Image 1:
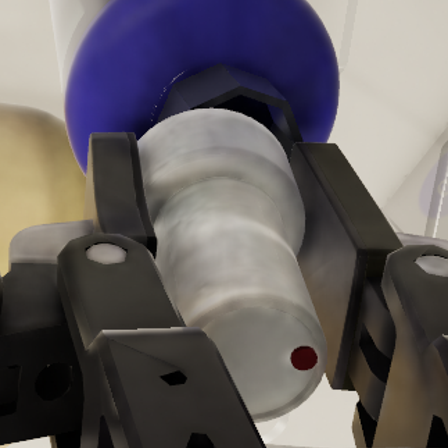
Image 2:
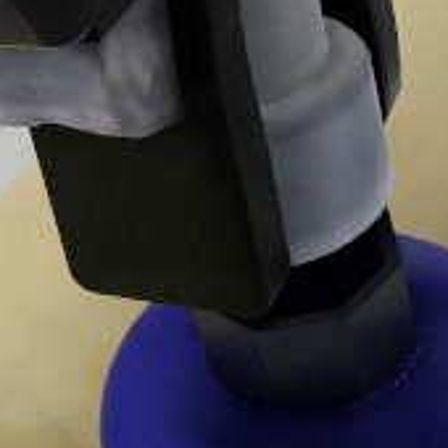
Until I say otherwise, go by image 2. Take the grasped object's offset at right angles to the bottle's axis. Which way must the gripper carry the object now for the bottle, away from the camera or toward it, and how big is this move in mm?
Toward the camera, 8 mm.

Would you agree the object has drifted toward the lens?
No

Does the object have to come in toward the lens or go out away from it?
in

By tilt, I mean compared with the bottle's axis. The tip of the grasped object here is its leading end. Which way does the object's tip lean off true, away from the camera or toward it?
Toward

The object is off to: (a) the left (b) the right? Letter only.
a

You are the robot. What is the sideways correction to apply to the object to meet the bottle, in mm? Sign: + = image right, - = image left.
+2 mm
